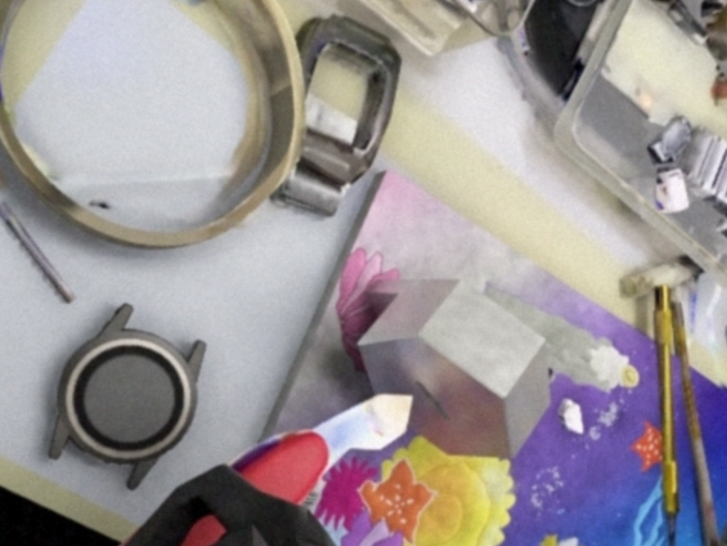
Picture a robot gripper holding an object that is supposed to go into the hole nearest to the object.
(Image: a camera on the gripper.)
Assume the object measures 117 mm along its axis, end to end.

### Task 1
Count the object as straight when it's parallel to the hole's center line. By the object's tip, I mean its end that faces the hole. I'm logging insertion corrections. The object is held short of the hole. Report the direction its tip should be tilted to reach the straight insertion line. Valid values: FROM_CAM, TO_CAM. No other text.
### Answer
TO_CAM
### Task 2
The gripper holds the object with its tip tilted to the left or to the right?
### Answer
The tip is tilted to the right.
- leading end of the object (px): (412, 396)
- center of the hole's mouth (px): (433, 401)
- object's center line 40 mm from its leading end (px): (305, 479)
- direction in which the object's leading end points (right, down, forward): [0.74, -0.54, 0.39]
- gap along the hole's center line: 2 mm
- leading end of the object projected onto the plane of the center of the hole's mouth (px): (416, 390)
